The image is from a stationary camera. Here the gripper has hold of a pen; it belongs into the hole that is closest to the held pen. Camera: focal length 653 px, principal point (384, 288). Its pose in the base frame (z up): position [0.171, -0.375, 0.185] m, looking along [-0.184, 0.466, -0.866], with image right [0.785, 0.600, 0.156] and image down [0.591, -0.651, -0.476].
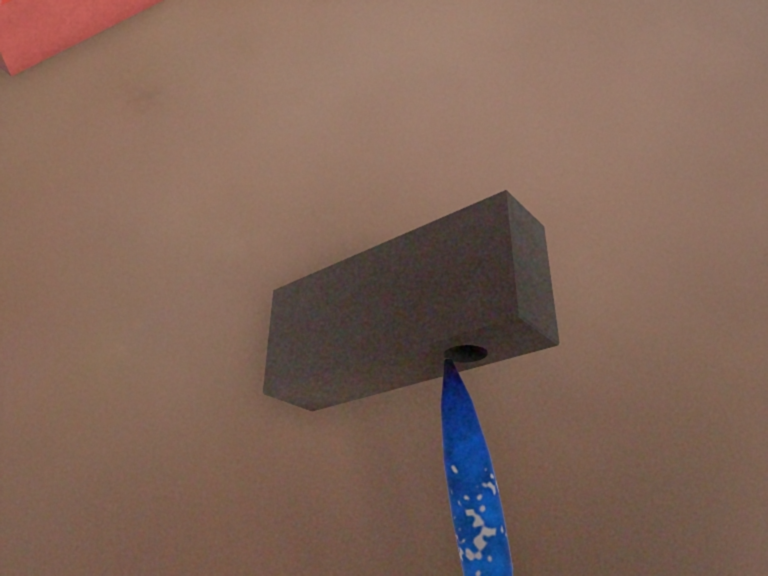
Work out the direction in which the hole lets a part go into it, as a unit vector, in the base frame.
[-0.60, 0.80, 0.00]
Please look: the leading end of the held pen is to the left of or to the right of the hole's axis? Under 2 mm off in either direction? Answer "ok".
left
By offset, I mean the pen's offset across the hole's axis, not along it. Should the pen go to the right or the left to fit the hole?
It should go to the right.
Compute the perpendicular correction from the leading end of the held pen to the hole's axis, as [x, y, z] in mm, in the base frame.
[2.9, 2.2, 2.0]
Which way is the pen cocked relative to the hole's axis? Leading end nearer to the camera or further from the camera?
nearer
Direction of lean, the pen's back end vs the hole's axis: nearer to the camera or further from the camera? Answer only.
further
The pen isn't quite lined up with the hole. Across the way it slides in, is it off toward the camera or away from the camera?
away
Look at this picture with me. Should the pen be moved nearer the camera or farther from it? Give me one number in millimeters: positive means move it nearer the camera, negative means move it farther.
+1.0 mm
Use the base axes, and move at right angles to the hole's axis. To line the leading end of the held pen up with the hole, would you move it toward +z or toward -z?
+z
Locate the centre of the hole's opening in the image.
(465, 354)
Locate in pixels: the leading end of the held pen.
(447, 358)
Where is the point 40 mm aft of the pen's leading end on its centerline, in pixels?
(482, 542)
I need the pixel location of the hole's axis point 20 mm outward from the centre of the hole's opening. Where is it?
(470, 441)
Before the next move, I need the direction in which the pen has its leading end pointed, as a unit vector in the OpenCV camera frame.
[-0.16, -0.96, 0.24]
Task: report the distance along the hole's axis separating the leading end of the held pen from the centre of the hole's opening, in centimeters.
0.05 cm
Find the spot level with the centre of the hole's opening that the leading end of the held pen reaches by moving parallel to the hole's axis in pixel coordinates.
(447, 356)
